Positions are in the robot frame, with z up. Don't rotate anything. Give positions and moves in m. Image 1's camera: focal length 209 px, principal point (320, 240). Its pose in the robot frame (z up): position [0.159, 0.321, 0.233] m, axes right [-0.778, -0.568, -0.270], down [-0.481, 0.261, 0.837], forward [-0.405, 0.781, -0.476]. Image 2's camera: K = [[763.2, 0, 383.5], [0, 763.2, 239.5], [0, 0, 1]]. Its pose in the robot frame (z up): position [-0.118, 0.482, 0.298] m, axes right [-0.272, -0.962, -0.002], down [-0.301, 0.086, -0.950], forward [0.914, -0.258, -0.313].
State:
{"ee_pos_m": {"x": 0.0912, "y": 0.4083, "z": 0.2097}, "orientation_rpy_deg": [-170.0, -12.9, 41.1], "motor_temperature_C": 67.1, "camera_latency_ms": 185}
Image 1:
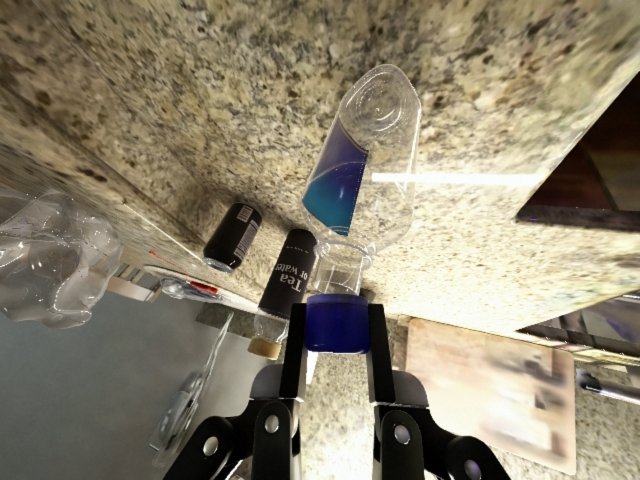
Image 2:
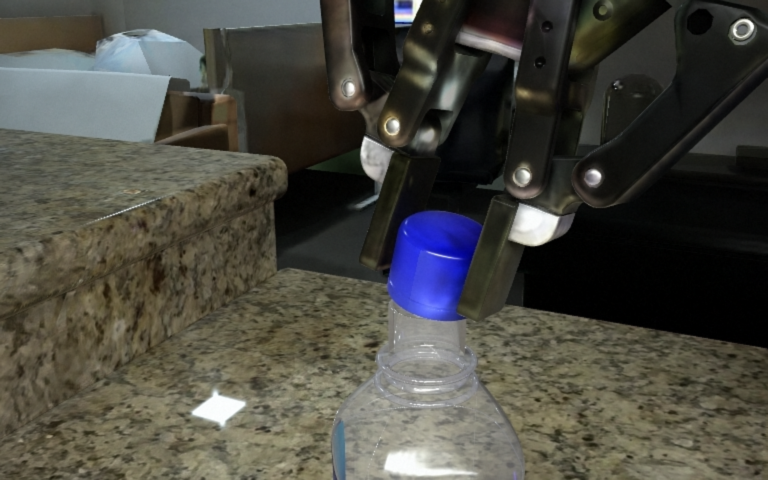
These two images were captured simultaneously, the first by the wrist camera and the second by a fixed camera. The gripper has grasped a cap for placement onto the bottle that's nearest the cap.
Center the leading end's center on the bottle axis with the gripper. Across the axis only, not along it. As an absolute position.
{"x": 0.0933, "y": 0.4099, "z": 0.2097}
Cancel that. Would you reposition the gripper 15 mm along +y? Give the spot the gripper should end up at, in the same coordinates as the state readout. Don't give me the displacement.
{"x": 0.0912, "y": 0.4233, "z": 0.2097}
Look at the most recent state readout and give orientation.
[-170.0, -12.9, 41.1]
